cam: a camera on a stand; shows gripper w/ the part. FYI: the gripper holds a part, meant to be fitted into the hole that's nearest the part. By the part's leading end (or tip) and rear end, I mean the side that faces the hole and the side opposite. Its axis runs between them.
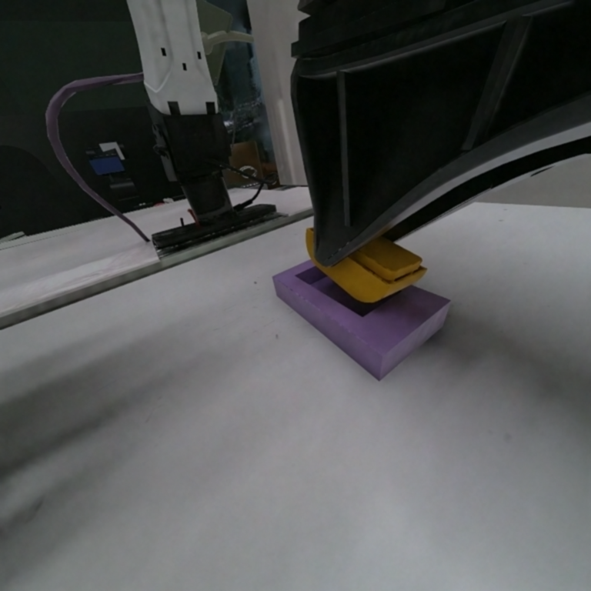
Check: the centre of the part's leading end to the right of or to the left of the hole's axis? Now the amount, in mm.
7 mm right

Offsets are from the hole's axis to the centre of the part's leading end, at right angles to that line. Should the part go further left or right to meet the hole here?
left

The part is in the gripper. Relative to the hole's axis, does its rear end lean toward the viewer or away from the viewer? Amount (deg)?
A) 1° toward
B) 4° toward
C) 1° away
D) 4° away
B

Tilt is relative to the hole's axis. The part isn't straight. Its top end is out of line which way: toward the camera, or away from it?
toward

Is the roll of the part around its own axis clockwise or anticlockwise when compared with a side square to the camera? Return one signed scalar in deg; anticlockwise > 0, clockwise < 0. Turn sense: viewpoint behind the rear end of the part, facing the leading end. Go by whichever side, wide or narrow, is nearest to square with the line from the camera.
-35

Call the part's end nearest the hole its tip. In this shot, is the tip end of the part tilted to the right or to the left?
It's tilted to the left.

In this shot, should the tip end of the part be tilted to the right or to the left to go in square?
It should be tilted to the right.

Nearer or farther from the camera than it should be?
nearer
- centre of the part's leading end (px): (352,273)
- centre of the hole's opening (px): (341,282)
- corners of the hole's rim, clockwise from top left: (294,275), (328,259), (402,290), (362,317)
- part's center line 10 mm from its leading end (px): (356,260)
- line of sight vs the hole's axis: 58°
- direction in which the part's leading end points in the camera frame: [-0.10, 0.75, 0.66]
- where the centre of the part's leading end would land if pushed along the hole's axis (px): (351,284)
